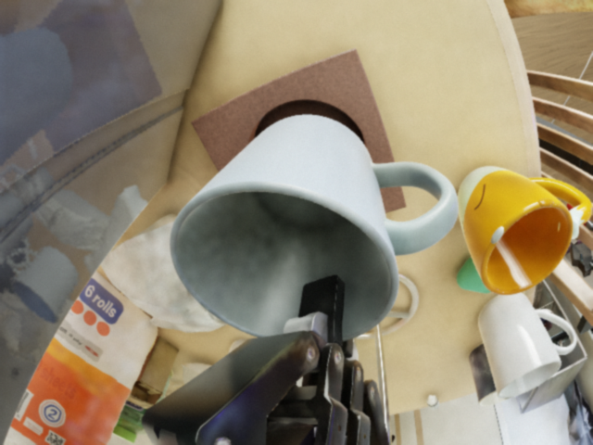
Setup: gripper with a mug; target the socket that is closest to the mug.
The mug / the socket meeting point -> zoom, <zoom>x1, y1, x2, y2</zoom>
<zoom>180, 30, 500, 350</zoom>
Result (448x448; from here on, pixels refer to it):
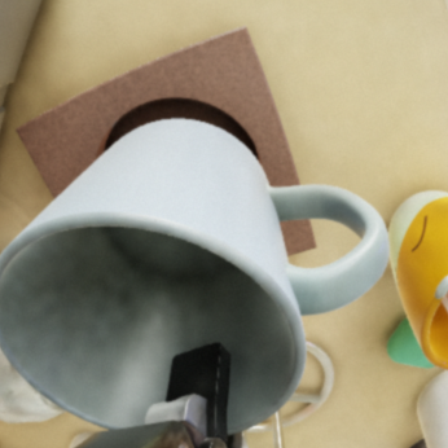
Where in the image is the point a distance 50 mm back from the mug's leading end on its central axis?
[161, 273]
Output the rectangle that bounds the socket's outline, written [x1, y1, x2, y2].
[93, 98, 263, 255]
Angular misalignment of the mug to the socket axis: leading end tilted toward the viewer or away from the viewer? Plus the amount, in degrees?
toward, 5°
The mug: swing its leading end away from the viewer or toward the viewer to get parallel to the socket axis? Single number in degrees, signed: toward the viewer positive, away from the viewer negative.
-5
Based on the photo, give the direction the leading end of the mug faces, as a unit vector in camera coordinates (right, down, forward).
[0.18, -0.61, 0.77]
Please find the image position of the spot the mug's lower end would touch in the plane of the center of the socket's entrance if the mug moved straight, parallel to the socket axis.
[185, 183]
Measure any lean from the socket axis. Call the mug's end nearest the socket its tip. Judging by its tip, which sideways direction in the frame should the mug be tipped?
Left
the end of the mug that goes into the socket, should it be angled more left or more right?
left
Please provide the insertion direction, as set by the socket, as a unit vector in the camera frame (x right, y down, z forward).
[0.10, -0.55, 0.83]
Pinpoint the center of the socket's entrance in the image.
[177, 182]
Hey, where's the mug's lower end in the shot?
[182, 203]
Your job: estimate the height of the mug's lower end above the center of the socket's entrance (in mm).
25 mm
